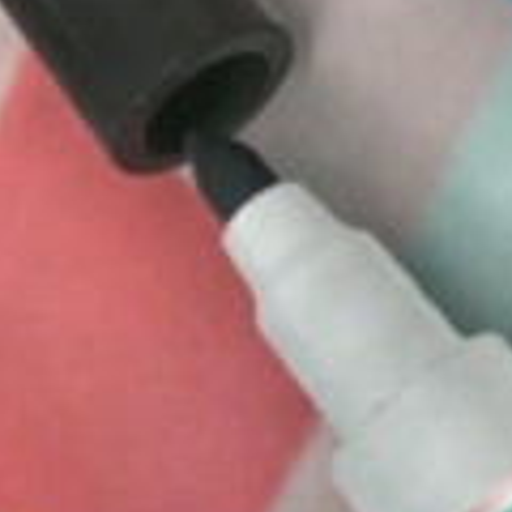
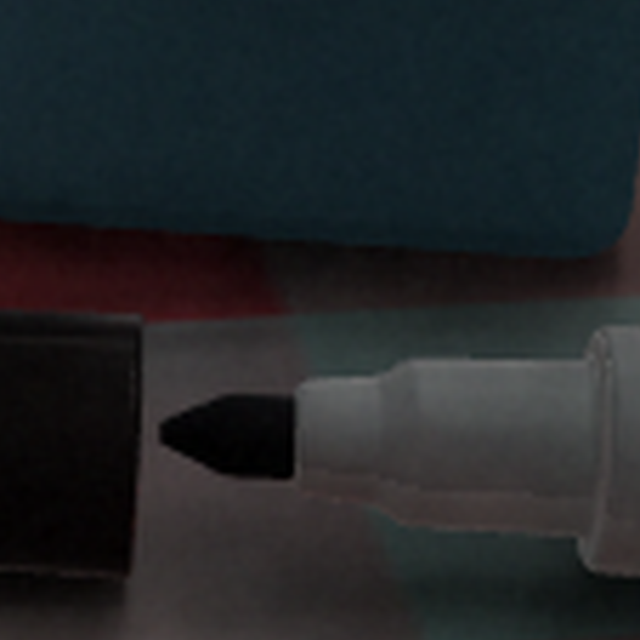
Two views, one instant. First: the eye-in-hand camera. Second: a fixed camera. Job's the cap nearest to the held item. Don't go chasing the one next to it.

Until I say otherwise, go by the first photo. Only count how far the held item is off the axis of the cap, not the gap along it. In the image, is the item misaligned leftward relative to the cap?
Yes
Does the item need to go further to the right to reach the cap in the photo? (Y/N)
Y
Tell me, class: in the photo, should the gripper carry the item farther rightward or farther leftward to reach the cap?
It should carry it farther rightward.
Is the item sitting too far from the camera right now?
No
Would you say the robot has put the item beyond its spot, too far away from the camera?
No
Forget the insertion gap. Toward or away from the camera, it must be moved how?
Away from the camera
